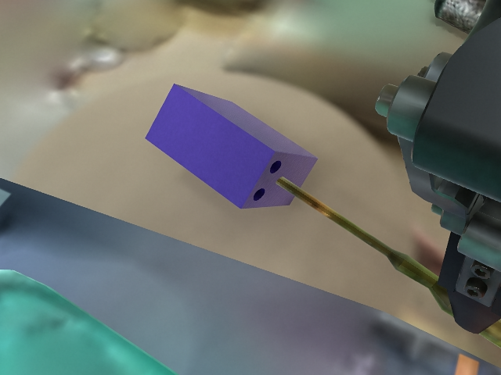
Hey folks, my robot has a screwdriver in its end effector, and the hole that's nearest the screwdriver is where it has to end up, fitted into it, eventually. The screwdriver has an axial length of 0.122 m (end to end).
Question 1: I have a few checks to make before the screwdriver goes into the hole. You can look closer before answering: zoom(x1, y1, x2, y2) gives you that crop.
zoom(250, 140, 360, 250)
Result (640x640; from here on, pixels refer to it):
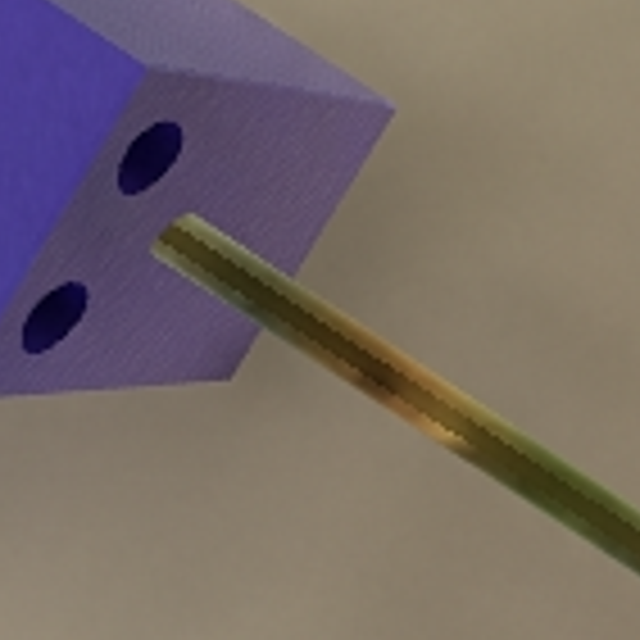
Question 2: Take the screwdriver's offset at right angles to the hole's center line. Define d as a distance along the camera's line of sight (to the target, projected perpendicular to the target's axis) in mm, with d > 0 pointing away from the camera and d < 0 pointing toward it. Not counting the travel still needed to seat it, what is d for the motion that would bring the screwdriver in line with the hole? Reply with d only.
-1.5
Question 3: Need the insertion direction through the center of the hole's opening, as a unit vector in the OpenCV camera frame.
[-0.76, -0.54, 0.35]
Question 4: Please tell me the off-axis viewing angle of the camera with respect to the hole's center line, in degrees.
70°
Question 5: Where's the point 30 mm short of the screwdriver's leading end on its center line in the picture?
(574, 503)
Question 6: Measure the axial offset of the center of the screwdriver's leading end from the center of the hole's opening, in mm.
3.3 mm
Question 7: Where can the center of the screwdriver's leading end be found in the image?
(169, 231)
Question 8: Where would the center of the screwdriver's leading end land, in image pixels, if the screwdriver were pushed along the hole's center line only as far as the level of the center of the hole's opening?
(128, 203)
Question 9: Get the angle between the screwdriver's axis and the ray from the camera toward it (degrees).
78°
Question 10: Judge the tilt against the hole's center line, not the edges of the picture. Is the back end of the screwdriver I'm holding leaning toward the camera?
No.
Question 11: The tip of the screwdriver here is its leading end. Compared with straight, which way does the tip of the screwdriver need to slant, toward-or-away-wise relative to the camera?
Away from the camera
